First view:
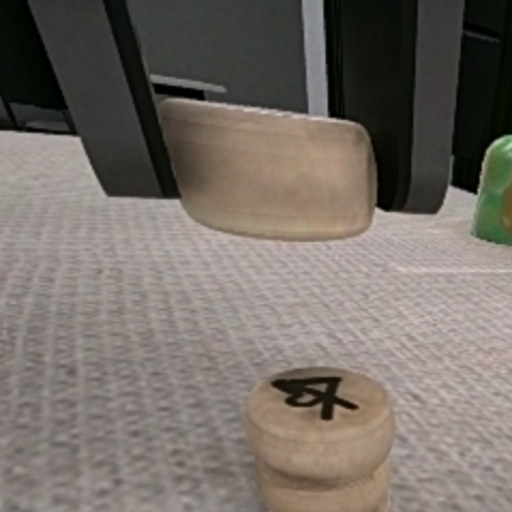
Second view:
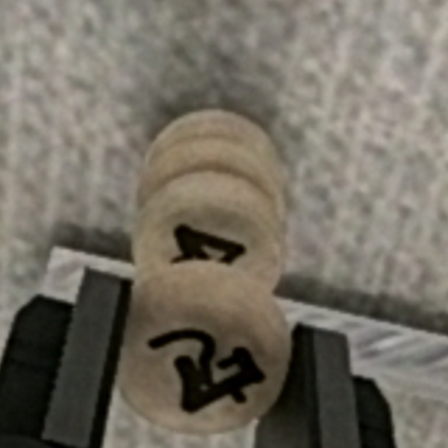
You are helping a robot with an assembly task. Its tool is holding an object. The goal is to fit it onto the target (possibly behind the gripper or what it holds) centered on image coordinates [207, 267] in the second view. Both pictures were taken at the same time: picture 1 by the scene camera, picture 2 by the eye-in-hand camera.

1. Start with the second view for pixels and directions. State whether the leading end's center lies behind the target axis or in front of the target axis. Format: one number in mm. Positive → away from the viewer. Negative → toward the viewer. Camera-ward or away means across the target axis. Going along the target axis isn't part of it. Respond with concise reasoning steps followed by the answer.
The second view: leading end at (202, 325), target at (207, 267)
The first view: leading end at (284, 224), target at (320, 394)
Let g be the gap along the axis, d the offset away from the second view's camera, and s the offset to the right in the second view
s ≈ -0.1 mm
In the second view it looks 8.4 mm out along the axis: 0.57 g + 0.82 d = 8.4
In the first view it looks 22.6 mm out along the axis: 0.88 g - 0.44 d + 0.18 s = 22.6
Solving: g = 22.9 mm, d = -5.7 mm
Final answer: -5.7

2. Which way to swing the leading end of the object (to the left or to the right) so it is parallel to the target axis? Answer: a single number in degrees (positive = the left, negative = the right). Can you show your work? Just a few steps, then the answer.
Leading end at (202, 325)
10 mm back along its center line: (198, 369)
If it were straight, that would be at (198, 370)
The difference has a component of 0.4 px to the left
At about 7.39 px/mm, that's 0.4 / 7.39 = 0.1 mm
Its tail end leans asin(0.1 / 10) = 1° that way, so its leading end points to the right
Final answer: 1

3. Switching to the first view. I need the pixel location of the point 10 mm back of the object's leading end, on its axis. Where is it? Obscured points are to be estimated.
(270, 125)

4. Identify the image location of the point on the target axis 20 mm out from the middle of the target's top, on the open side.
(305, 259)

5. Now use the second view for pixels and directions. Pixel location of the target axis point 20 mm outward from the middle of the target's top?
(201, 343)

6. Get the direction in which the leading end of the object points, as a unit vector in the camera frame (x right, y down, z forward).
[0.01, -0.57, 0.82]

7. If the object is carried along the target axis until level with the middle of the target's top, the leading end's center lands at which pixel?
(209, 237)

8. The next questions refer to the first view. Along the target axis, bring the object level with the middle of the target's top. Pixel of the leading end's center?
(305, 380)

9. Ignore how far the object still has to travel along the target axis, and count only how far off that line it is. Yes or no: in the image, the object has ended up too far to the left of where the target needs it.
Yes

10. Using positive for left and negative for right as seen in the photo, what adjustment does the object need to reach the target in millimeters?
-2.2 mm

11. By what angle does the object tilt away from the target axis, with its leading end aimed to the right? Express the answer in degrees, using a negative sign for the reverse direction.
1

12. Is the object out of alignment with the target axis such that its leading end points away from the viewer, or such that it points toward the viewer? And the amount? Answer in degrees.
1° toward
